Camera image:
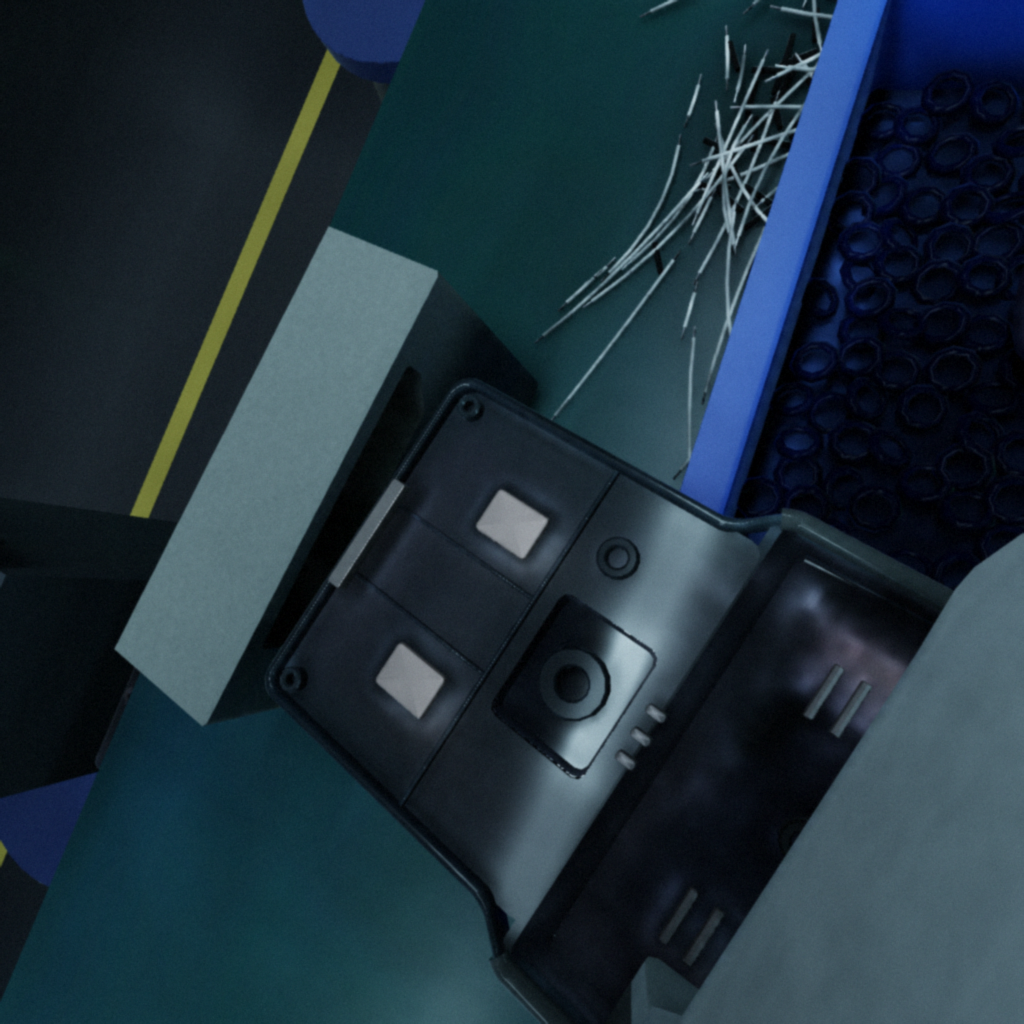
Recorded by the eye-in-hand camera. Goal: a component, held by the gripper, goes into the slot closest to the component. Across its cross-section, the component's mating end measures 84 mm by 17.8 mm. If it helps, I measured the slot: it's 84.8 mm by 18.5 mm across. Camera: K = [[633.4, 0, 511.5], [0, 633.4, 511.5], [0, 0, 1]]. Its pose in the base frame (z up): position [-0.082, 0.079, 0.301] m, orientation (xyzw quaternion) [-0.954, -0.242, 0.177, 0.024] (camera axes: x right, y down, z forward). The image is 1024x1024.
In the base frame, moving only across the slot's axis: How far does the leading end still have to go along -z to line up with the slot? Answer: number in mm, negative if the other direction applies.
+20
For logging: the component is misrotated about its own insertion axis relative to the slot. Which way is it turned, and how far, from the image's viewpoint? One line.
clockwise 4.4 degrees
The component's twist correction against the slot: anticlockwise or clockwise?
The twist correction is anticlockwise.
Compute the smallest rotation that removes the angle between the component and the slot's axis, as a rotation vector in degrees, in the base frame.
[0, 2, 4]
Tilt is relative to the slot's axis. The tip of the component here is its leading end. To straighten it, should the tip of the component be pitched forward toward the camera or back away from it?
The tip should be pitched forward toward the camera.
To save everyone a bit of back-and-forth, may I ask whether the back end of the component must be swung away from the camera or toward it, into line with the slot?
Away
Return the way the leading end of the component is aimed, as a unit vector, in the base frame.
[-1.00, 0.06, -0.04]
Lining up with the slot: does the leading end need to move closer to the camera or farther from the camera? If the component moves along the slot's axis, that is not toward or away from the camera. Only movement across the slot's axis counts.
Farther
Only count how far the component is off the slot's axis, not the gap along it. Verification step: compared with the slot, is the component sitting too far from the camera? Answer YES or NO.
NO
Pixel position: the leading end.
[376, 533]
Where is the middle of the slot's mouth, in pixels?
[352, 512]
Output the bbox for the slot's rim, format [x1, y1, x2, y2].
[269, 366, 423, 648]
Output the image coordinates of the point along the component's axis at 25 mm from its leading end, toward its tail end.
[456, 591]
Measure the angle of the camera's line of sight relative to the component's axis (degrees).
58.6
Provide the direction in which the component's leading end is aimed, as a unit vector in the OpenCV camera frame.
[-0.77, -0.50, 0.38]
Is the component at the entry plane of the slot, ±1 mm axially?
No
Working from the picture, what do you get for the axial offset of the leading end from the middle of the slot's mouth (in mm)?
21
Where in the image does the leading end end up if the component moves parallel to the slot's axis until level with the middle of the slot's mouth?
[312, 492]
